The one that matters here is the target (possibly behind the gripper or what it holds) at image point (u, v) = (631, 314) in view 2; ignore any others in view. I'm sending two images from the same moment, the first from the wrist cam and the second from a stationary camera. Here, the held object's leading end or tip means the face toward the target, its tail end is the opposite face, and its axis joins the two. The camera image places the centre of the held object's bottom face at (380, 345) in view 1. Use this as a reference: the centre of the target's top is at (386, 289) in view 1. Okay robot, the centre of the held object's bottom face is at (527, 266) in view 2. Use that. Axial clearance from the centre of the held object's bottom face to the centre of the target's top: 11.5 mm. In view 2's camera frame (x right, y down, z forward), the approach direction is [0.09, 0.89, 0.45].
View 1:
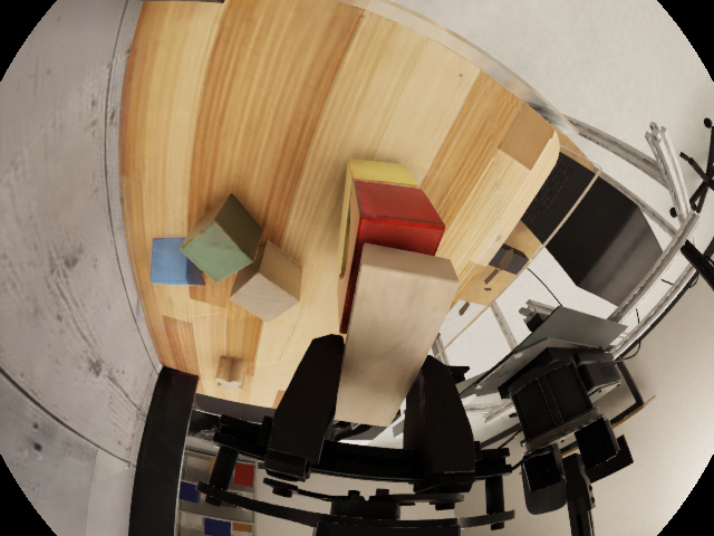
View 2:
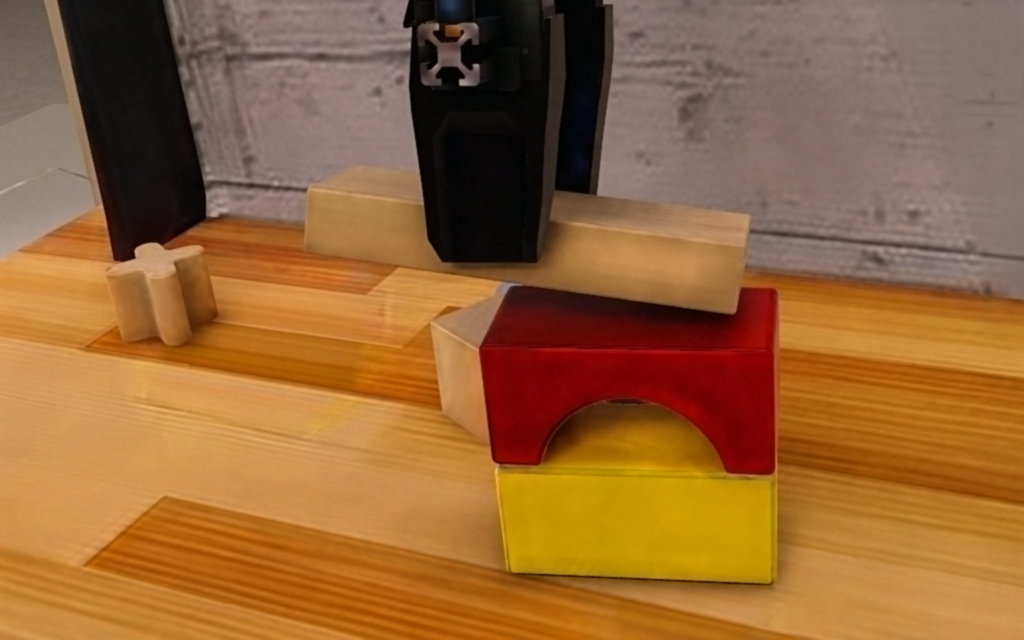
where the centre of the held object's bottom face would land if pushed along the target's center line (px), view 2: (531, 315)
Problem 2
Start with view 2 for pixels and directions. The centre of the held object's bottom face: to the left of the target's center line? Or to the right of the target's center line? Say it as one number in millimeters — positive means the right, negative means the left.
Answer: -21.3
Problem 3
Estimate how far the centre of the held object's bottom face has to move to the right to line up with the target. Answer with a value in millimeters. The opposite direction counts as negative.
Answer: +21.3
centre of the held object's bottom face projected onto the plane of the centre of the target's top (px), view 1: (376, 324)
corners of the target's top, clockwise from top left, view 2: (508, 283), (779, 285), (774, 351), (476, 345)
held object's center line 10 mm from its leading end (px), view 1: (379, 364)
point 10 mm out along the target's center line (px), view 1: (390, 308)
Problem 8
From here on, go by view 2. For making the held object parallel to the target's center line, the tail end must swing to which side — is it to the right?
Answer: no
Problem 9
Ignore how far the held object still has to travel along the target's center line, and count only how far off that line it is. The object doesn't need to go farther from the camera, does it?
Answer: No, it doesn't.
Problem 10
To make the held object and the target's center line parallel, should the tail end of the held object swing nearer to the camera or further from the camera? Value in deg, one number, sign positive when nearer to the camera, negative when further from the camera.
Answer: +9
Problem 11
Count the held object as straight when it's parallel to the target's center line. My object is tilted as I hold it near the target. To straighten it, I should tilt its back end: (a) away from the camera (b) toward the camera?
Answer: b
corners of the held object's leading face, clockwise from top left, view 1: (364, 241), (451, 258), (389, 404), (334, 396)
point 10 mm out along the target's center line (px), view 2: (629, 272)
